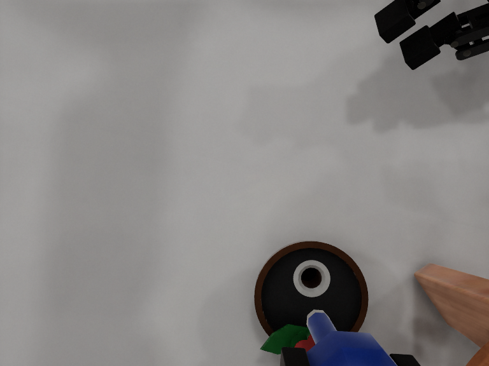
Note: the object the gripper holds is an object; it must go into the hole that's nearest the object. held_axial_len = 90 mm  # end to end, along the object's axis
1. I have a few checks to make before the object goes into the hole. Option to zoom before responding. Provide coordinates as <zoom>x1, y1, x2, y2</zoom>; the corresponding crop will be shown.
<zoom>250, 220, 380, 350</zoom>
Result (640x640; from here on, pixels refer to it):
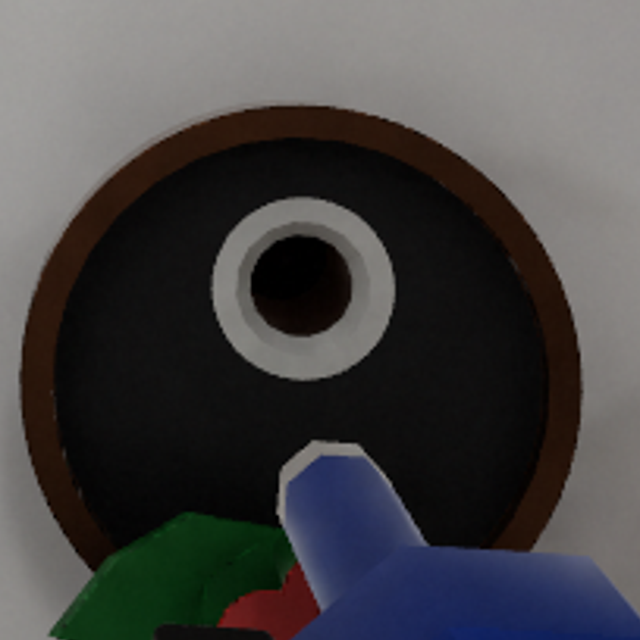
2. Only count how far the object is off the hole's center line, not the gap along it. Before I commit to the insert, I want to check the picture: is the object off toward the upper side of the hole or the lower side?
It's off toward the lower side in the picture.
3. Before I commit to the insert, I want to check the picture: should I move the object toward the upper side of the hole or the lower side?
Move it toward the upper side in the picture.
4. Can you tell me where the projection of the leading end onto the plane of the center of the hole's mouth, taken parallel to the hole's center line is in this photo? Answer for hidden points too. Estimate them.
(271, 366)
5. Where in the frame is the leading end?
(326, 485)
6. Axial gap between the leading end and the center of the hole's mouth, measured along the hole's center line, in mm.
Can't tell exactly when looking along the axis: about 47 to 81 mm. A look from the side would help.
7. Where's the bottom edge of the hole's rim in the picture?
(303, 351)
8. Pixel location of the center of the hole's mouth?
(303, 288)
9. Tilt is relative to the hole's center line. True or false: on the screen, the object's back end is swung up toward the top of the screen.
False
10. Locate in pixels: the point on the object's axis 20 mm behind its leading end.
(363, 555)
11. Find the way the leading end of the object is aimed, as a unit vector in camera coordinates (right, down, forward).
[-0.03, -0.06, 1.00]
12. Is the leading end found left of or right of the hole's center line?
left
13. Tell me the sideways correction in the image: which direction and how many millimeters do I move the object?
Right, 3.9 mm
